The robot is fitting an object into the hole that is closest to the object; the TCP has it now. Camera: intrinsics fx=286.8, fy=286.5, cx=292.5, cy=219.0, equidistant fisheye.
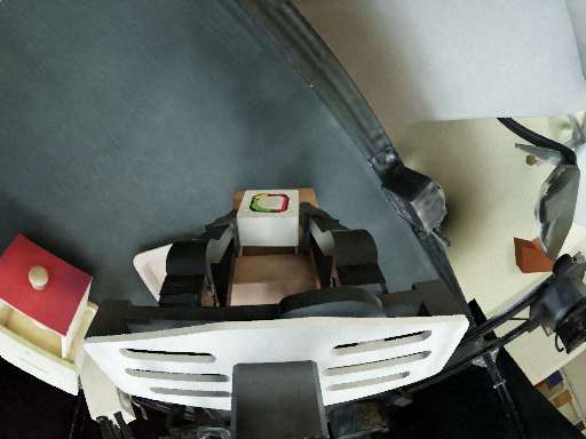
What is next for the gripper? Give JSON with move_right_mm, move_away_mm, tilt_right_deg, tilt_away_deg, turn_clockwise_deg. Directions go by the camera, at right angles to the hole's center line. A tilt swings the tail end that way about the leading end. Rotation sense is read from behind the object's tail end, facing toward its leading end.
{"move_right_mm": -2.6, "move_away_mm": 0.0, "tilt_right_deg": 0, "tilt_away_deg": -6, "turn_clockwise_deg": -5}
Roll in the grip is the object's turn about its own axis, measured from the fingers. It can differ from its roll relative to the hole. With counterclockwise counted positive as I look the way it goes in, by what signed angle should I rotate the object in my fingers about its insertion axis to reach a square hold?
6°
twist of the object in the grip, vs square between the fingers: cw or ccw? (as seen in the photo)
cw
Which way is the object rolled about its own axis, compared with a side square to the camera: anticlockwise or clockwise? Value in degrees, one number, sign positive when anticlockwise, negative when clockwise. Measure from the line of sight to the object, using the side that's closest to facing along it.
-6
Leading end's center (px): [271, 230]
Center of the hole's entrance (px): [267, 236]
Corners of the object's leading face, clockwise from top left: [248, 216], [298, 216], [298, 246], [239, 246]
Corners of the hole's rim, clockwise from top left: [242, 220], [293, 218], [297, 253], [238, 256]
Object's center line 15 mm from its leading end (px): [270, 211]
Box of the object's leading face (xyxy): [239, 216, 298, 246]
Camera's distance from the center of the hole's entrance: 19.8 cm
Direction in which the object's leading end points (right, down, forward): [0.01, 0.86, 0.51]
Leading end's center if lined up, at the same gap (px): [267, 230]
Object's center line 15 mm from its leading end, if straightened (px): [270, 212]
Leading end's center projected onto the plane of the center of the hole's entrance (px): [271, 235]
